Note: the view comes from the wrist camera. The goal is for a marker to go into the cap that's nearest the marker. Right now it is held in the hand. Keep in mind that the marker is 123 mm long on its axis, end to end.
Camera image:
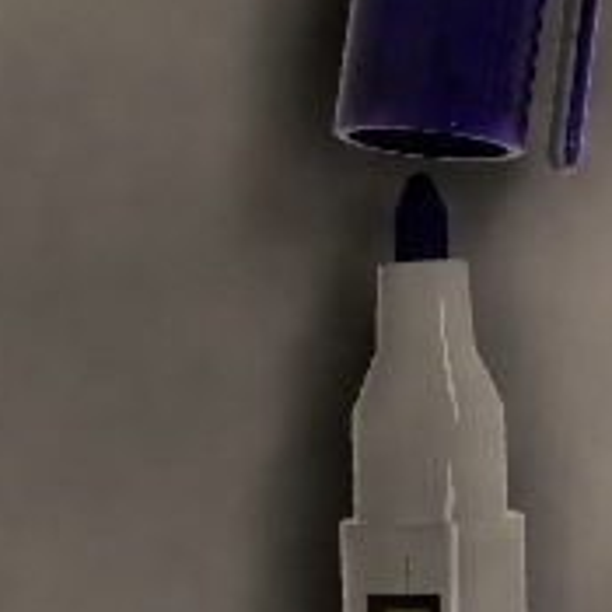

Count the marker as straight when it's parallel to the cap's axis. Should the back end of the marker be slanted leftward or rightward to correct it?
It should be slanted leftward.

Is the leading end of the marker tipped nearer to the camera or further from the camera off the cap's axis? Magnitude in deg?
Nearer, 2°
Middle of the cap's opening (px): [427, 143]
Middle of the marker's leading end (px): [418, 171]
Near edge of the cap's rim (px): [429, 129]
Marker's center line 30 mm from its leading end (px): [431, 535]
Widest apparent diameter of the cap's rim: 163 px
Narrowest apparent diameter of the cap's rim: 27 px
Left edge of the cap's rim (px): [347, 134]
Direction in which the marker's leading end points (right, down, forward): [-0.05, -0.99, -0.10]
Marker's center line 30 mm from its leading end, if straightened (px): [367, 533]
